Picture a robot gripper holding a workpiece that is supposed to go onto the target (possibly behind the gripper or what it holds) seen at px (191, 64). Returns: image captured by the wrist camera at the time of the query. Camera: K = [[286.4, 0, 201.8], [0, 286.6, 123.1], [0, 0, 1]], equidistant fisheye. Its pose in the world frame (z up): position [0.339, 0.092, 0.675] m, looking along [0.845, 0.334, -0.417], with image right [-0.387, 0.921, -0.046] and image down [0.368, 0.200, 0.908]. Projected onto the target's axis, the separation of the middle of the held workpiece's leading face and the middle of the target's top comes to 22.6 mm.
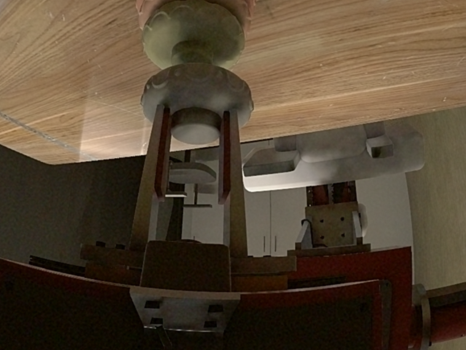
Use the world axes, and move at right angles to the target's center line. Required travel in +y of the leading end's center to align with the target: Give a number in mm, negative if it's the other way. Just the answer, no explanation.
-3.2
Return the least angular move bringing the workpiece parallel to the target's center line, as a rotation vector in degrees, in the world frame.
[-1, 4, 0]
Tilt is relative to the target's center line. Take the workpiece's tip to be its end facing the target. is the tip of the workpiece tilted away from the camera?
yes
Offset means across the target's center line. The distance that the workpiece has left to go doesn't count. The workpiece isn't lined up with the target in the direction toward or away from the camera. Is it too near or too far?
Too near
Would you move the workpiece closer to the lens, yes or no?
No
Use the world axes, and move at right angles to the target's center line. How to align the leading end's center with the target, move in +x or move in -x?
+x
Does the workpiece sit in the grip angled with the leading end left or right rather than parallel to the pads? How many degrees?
Left, 0.2 degrees
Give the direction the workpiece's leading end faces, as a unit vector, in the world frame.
[0.07, 0.02, -1.00]
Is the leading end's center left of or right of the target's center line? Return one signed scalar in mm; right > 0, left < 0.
5.1
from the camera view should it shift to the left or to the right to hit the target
to the left
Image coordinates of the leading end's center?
(197, 92)
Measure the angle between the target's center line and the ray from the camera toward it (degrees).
53.8 degrees
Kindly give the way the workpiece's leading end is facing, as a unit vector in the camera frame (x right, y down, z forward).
[0.04, -0.88, 0.48]
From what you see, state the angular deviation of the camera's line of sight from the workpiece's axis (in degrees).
55.3 degrees
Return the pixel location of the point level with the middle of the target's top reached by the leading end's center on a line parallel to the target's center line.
(199, 60)
